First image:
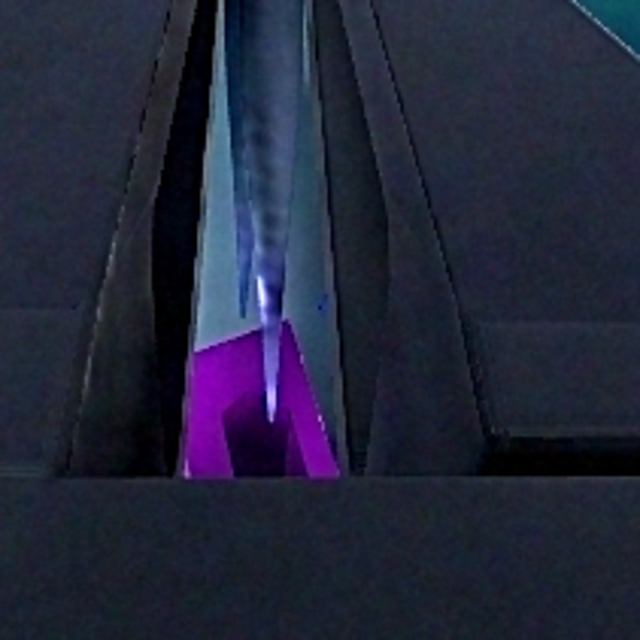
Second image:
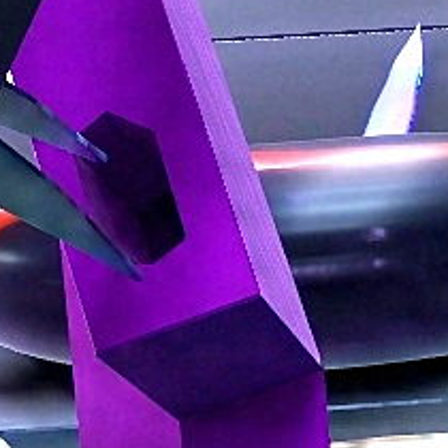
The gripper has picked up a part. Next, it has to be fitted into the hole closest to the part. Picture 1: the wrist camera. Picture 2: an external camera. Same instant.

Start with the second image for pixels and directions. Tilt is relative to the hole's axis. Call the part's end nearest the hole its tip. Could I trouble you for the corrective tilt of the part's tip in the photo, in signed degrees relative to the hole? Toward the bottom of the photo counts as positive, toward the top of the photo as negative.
+6°
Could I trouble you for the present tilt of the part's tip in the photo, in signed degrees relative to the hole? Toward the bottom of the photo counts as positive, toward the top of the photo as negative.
-6°
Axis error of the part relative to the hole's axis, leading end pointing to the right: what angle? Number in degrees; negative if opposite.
-1
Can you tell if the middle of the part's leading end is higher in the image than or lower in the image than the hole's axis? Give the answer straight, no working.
Lower
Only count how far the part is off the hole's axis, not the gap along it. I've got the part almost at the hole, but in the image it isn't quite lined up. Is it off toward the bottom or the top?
bottom
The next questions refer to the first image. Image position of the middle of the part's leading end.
(256, 364)
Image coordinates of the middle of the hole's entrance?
(268, 467)
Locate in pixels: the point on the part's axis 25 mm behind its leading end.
(259, 213)
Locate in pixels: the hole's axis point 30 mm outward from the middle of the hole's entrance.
(276, 310)
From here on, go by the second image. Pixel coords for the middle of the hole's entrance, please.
(126, 187)
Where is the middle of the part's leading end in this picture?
(122, 218)
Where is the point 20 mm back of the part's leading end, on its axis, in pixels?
(79, 190)
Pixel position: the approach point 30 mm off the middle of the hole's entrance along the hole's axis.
(58, 113)
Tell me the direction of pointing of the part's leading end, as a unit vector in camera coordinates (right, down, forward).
[0.21, 0.24, 0.95]
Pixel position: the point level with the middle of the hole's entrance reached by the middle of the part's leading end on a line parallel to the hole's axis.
(143, 239)
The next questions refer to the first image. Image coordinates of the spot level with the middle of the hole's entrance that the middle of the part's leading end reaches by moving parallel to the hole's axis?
(254, 414)
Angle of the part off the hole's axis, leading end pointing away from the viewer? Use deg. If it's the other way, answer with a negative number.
-6
